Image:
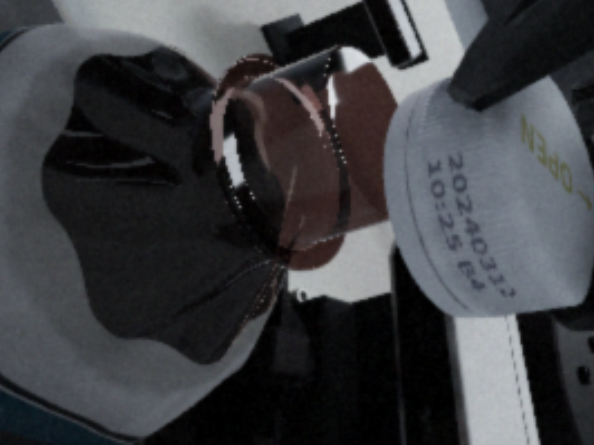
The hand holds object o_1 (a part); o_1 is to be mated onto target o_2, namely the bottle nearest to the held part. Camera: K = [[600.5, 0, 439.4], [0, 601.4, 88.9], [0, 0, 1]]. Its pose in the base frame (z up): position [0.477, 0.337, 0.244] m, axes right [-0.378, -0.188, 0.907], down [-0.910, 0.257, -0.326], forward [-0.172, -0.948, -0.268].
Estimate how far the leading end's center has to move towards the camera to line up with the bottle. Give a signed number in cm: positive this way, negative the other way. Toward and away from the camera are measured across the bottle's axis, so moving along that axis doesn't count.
0.11
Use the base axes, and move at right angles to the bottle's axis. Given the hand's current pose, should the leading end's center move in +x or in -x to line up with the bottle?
+x
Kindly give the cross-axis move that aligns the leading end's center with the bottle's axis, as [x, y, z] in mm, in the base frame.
[11.7, -2.3, 0.0]
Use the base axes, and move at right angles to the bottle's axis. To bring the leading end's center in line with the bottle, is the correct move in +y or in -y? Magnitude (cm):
-y, 0.23 cm
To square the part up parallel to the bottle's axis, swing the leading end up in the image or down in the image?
down
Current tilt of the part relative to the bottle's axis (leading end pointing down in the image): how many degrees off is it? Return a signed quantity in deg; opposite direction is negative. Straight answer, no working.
-2
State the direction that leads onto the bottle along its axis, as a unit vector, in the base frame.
[0.00, 0.00, -1.00]
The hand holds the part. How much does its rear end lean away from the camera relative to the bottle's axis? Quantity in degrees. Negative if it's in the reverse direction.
-12
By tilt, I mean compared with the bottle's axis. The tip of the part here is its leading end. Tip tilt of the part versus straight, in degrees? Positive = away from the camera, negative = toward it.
+12°
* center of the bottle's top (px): (375, 129)
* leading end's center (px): (452, 198)
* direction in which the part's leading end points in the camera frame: [-0.84, 0.29, 0.47]
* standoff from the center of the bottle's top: 0.70 cm
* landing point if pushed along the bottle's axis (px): (405, 212)
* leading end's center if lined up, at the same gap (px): (422, 112)
